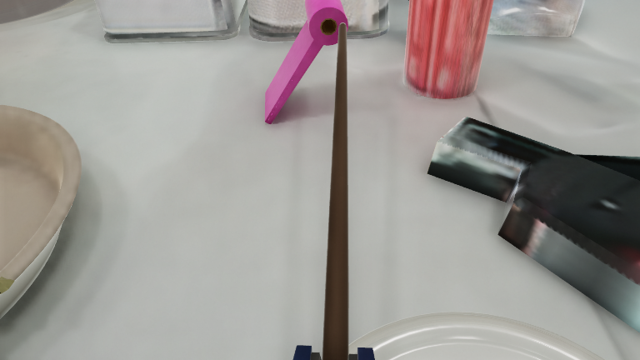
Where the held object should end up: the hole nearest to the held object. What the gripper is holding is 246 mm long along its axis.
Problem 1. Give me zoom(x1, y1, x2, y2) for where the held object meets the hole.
zoom(270, 0, 370, 100)
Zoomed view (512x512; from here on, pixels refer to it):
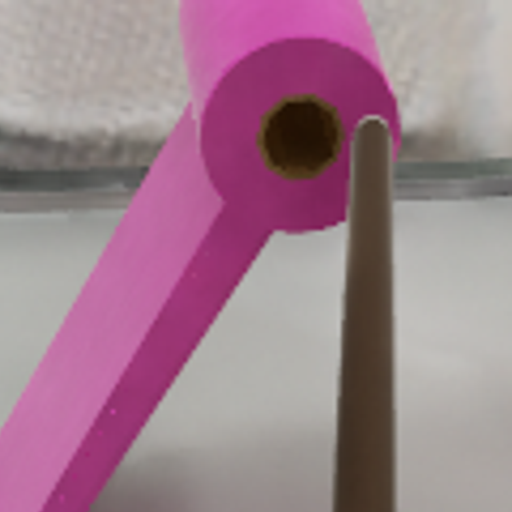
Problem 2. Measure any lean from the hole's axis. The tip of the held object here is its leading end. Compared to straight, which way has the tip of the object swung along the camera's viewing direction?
Toward the camera
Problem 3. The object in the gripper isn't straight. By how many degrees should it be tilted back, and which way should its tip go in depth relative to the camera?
7°, tip away from the camera
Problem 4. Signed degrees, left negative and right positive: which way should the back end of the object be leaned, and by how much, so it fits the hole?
+10°
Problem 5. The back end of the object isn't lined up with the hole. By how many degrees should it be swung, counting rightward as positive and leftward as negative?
+10°
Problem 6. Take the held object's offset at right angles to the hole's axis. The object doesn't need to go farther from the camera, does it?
Yes, it does.
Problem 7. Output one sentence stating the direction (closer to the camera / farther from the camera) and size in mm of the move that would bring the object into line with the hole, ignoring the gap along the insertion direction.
Move it 2.5 mm farther from the camera.
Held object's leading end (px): (372, 129)
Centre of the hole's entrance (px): (300, 137)
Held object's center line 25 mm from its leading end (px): (369, 269)
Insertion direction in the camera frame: [-0.08, -0.63, 0.78]
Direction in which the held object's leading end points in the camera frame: [0.04, -0.75, 0.66]
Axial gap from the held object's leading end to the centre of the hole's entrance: 10.4 mm
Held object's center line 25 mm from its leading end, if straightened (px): (404, 228)
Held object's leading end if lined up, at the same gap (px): (310, 175)
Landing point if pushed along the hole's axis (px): (360, 93)
